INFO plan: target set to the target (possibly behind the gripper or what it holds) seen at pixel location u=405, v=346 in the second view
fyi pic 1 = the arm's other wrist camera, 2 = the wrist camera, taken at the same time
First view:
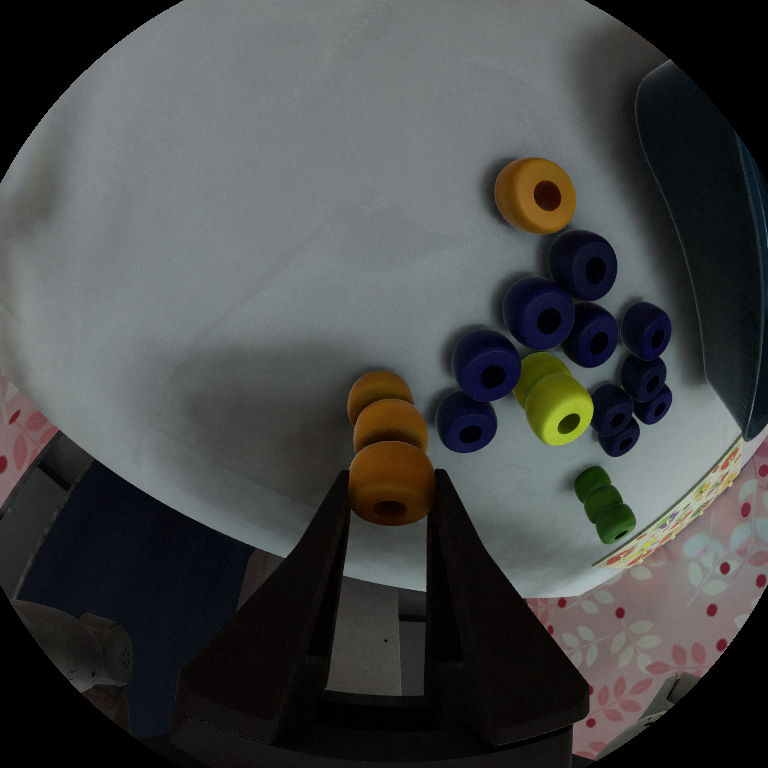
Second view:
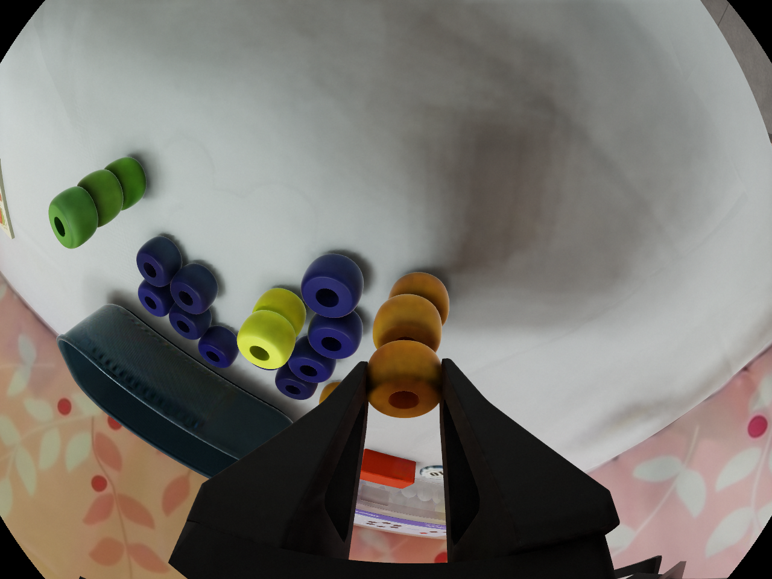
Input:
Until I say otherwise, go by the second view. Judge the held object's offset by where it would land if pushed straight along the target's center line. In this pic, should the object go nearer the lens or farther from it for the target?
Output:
Nearer
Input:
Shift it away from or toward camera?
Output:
Toward
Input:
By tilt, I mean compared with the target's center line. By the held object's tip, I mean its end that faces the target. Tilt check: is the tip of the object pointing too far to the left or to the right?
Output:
left
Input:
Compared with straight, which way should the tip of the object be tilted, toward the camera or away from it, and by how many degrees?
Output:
Toward the camera, 4°
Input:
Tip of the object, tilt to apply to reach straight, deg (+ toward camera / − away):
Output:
4°
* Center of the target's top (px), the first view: (391, 454)
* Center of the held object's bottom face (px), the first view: (392, 463)
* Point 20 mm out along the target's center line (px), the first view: (393, 499)
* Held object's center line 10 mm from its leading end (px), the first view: (391, 487)
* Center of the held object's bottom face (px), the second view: (404, 362)
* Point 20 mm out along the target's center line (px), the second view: (401, 387)
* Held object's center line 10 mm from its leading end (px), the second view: (404, 381)
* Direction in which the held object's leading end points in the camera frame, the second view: [0.06, -0.55, 0.84]
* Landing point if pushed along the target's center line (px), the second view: (405, 350)
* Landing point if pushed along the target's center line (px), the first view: (391, 450)
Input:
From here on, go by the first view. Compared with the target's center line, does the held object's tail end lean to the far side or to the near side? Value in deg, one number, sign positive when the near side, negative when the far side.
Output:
-3
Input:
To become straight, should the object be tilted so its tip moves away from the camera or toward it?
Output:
It should be tilted so its tip moves away from the camera.
